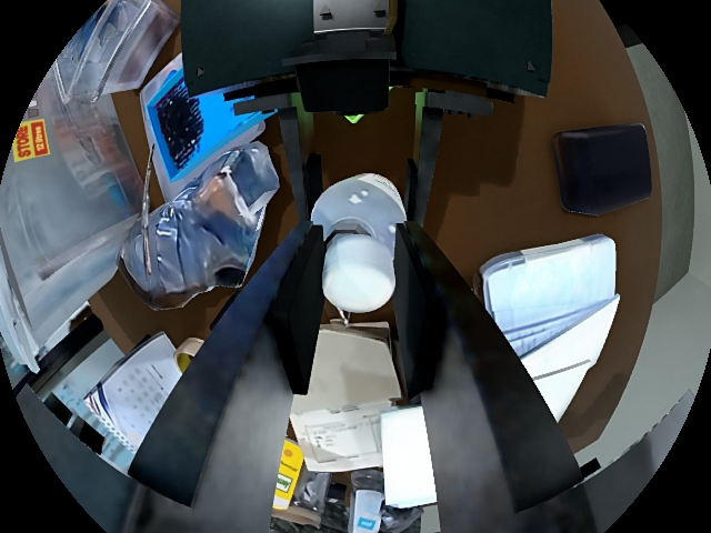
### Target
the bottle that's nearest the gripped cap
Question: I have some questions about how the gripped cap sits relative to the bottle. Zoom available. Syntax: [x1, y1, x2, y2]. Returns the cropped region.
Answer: [280, 190, 430, 340]
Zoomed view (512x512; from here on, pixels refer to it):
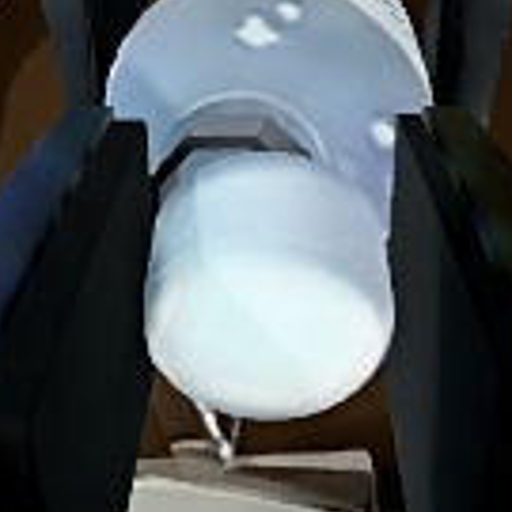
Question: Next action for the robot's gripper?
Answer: Tilt the gripped cap's back end 11° left and 14° toward the camera, pivoting on its leading end. Shift the gripped cap 5.0 mm left. Then guide it straight on.
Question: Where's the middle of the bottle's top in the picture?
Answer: [225, 215]
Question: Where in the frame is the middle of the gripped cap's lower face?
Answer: [268, 248]
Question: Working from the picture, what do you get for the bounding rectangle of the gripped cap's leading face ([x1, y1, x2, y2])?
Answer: [153, 152, 384, 330]
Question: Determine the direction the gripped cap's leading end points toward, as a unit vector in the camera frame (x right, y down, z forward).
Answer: [0.02, -0.65, 0.76]
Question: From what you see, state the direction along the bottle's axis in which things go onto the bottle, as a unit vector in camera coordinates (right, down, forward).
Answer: [0.12, -0.40, 0.91]
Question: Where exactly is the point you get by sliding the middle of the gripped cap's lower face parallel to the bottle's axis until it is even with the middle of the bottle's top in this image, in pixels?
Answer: [273, 233]
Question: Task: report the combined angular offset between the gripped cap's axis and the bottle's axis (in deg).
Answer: 18°
